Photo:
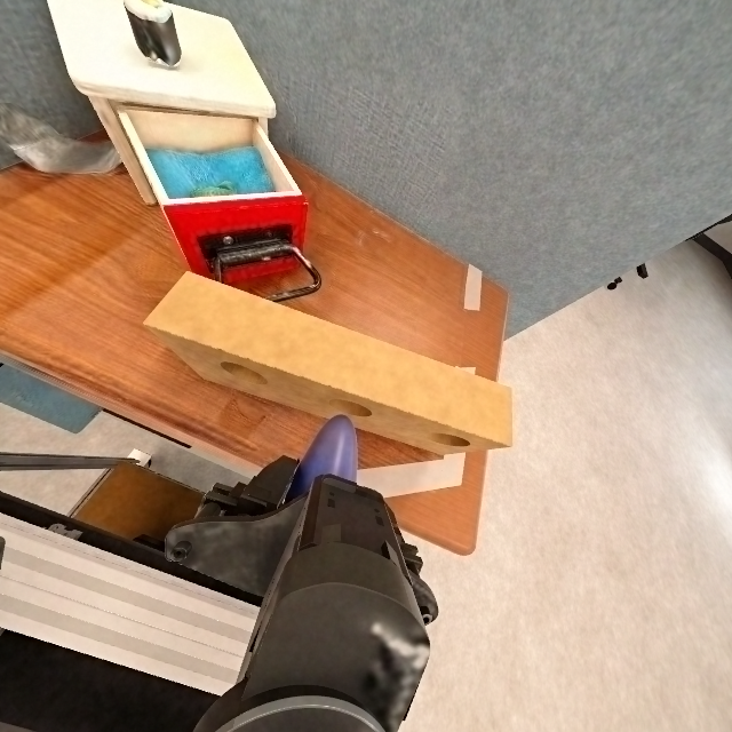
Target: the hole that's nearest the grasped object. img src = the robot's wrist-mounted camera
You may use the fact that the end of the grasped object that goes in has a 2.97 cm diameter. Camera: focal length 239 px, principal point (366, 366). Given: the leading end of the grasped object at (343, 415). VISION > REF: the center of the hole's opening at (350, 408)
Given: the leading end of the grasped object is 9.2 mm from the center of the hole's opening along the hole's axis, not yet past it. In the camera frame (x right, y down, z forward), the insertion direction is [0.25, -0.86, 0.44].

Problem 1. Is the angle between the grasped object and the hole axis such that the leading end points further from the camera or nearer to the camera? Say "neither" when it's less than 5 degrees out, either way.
neither
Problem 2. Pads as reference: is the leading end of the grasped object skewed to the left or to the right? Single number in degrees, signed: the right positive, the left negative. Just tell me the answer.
-1
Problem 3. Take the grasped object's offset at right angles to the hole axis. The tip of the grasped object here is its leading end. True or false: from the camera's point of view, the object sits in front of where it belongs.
True
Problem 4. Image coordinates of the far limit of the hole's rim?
(348, 413)
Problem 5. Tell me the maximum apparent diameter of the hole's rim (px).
45 px
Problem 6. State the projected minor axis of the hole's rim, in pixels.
12 px
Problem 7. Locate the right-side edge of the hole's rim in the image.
(371, 414)
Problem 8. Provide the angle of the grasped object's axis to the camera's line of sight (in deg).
75 degrees
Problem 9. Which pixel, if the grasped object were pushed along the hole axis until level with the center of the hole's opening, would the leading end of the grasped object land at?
(347, 402)
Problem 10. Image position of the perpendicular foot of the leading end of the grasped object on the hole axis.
(346, 420)
